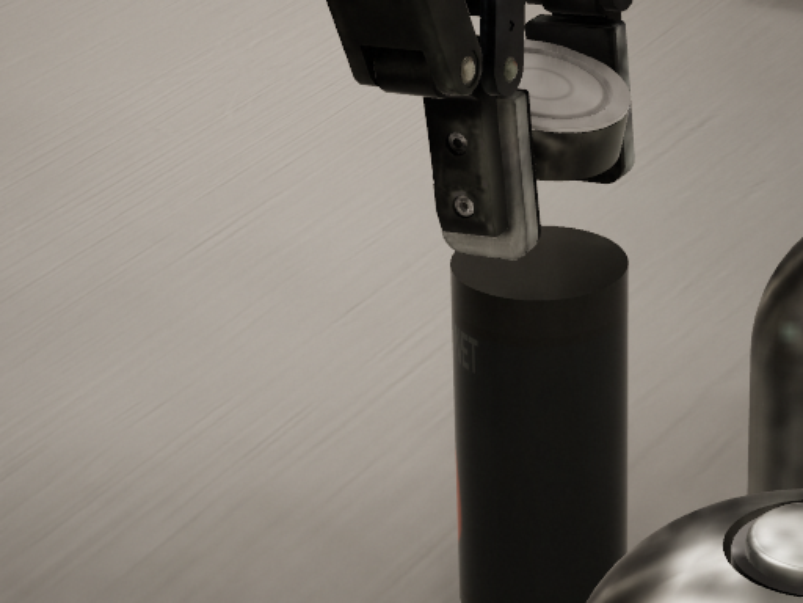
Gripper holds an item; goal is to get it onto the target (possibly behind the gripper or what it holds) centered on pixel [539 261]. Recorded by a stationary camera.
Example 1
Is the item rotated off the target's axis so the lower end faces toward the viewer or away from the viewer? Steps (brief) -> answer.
If it were straight, the item would be seen about 68° from end-on
It's seen about 62° from end-on
Its tail end leans 68 - 62 = 6° toward the viewer, so its lower end points away from the viewer
So: Away
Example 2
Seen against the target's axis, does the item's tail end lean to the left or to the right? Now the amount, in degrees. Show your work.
Lower end at [530, 134]
10 mm back along its center line: [538, 94]
If it were straight, that would be at [529, 91]
The difference has a component of 8.5 px to the right
At about 4.59 px/mm, that's 8.5 / 4.59 = 1.9 mm
Its tail end leans asin(1.9 / 10) = 11° that way, so its lower end points to the left
So: 11° right
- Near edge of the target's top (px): [539, 300]
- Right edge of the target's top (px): [629, 260]
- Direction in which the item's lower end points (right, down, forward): [-0.15, 0.84, 0.53]
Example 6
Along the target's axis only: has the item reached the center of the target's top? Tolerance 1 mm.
No
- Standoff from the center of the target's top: 31.0 mm
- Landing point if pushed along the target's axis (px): [531, 262]
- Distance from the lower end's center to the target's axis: 1.7 mm
